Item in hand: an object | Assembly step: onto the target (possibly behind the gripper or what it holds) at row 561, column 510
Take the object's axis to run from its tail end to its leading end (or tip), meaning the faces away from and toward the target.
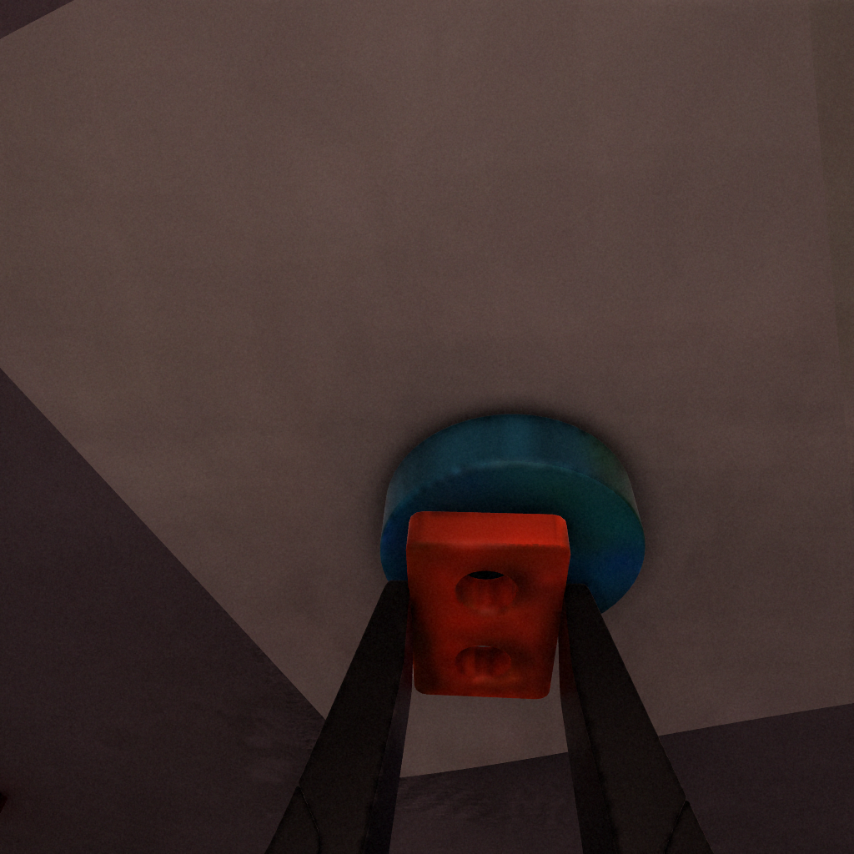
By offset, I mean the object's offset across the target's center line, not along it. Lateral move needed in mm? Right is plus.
5.3 mm
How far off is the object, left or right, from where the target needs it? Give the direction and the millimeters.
5.3 mm left
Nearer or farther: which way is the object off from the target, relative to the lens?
Nearer
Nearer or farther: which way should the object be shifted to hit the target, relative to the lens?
Farther
